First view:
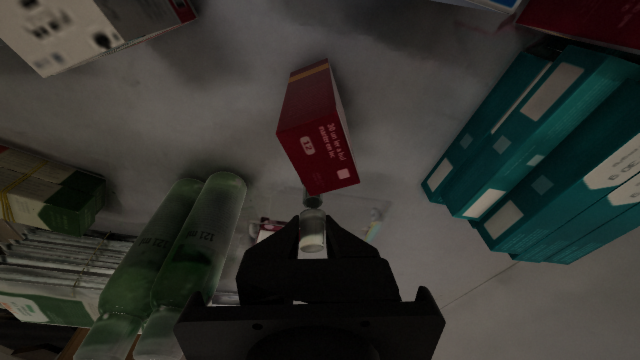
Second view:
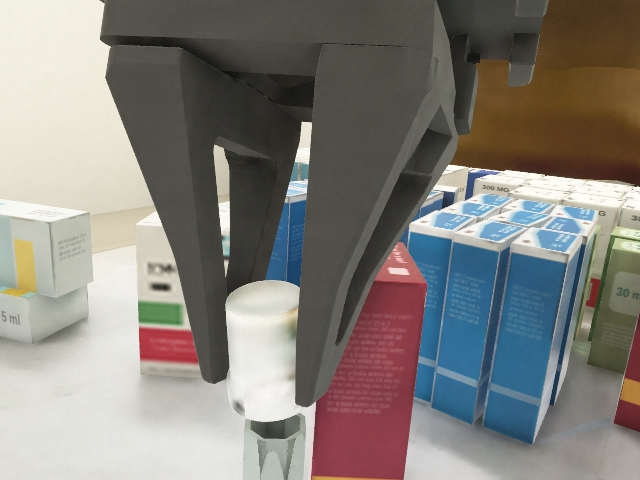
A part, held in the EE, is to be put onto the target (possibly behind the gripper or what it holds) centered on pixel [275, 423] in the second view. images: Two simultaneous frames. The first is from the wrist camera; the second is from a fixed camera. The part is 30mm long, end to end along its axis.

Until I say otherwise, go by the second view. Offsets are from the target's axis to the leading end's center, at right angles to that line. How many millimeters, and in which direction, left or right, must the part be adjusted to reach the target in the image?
1.1 mm, right
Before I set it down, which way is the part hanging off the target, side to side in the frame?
Left
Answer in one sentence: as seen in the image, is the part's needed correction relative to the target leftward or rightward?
Its needed correction is rightward.
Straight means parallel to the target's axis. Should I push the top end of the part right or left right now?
Right
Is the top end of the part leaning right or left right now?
Left
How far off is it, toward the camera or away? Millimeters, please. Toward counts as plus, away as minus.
+2.6 mm
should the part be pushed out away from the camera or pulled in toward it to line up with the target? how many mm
pushed out away from the camera, 2.6 mm
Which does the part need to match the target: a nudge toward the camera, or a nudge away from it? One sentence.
It needs a nudge away from the camera.
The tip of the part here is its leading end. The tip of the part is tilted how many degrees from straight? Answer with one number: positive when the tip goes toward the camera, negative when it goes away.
-10°
